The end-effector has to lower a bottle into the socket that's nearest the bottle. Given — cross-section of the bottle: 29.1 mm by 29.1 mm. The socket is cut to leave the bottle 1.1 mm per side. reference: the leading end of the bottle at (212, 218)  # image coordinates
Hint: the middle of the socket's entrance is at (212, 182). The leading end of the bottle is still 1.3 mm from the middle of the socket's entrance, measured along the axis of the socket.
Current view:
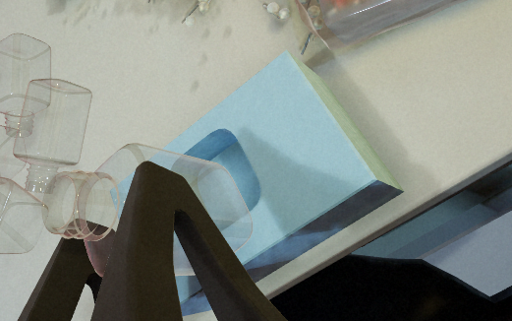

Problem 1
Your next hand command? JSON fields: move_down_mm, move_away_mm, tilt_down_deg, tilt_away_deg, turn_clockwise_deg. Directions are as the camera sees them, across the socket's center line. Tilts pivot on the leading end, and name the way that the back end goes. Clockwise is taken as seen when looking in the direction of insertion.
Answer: {"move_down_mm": -11.3, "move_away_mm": 2.8, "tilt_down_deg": 0, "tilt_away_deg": -5, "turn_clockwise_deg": 2}
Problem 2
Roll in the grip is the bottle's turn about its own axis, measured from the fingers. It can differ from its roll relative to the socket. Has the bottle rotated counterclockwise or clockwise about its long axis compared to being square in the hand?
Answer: Counterclockwise
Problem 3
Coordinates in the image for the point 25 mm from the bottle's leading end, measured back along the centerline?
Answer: (159, 212)
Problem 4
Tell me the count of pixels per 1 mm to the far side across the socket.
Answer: 2.5
